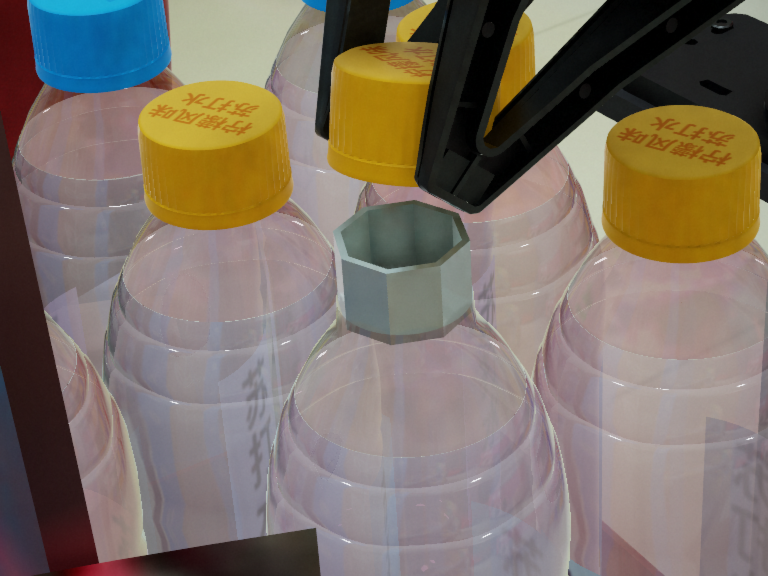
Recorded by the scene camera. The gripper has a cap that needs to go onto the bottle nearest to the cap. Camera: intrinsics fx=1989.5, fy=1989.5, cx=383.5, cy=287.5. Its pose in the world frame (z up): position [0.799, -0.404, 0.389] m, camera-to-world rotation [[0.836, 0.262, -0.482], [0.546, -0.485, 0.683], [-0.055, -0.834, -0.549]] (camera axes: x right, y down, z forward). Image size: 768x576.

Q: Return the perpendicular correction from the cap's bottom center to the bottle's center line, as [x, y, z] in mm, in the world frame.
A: [-1.5, -3.2, 0.0]
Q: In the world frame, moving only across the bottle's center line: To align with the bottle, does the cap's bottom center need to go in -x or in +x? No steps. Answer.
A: -x
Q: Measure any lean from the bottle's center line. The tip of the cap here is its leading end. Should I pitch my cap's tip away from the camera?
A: Yes.
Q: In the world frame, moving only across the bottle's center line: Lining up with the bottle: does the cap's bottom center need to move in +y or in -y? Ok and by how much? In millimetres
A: 3.2 mm -y
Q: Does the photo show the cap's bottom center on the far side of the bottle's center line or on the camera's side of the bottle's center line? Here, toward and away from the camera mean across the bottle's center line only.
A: far side
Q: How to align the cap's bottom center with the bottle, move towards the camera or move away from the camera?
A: towards
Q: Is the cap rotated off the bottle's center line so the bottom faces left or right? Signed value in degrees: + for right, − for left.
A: -5
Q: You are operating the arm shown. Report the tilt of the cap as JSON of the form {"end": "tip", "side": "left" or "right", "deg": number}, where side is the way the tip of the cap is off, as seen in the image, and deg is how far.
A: {"end": "tip", "side": "left", "deg": 5}
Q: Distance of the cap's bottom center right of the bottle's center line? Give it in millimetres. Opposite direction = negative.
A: 3.0
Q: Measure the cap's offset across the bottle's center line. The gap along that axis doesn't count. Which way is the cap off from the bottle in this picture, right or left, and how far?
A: Right, 3.0 mm
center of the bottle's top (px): (400, 235)
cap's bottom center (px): (413, 161)
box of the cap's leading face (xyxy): [326, 137, 499, 187]
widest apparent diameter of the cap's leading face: 173 px
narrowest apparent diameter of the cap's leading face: 49 px
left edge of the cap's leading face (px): (326, 159)
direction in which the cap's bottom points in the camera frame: [-0.03, 0.94, 0.34]
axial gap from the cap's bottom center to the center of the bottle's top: 14.5 mm
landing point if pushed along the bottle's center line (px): (416, 229)
